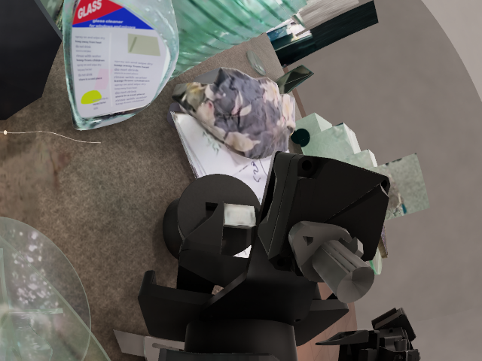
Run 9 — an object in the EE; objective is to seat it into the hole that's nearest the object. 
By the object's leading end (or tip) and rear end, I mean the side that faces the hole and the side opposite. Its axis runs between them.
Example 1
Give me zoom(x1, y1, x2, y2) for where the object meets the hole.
zoom(180, 170, 290, 280)
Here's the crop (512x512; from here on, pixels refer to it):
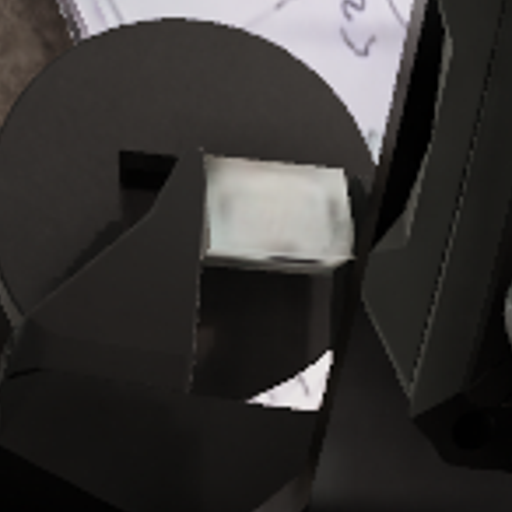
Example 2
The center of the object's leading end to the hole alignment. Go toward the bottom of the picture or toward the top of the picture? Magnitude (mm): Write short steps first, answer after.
Leading end at (261, 228), hole at (189, 200)
Gap along the axis ≈ 7.3 mm
Pushed straight in, it lands at (253, 238)
Its miss has a component of 32.9 px toward the bottom of the picture
Scale that way ≈ 5.09 px/mm
Offset = 32.9 / 5.09 = 6.5 mm
Answer: up, 6.5 mm
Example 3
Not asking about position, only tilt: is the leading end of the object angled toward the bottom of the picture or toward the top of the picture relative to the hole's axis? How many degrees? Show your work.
Leading end at (261, 228)
10 mm back along its center line: (272, 216)
If it were straight, that would be at (273, 214)
The difference has a component of 2.3 px toward the bottom of the picture
At about 5.52 px/mm, that's 2.3 / 5.52 = 0.4 mm
Its rear end leans asin(0.4 / 10) = 2° that way, so its leading end points toward the top of the picture
Answer: up, 2°
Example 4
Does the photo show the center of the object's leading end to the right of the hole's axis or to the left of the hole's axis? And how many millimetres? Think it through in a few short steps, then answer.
Leading end at (261, 228), hole at (189, 200)
Gap along the axis ≈ 7.3 mm
Pushed straight in, it lands at (253, 238)
Its miss has a component of 64.5 px to the right
Scale that way ≈ 5.23 px/mm
Offset = 64.5 / 5.23 = 12.3 mm
Answer: right, 12.3 mm
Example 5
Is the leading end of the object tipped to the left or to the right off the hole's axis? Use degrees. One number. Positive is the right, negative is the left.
1
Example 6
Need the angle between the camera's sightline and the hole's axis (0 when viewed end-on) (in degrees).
18°
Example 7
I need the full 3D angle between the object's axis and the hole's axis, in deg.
3°
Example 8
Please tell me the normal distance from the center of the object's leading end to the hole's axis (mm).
13.9 mm
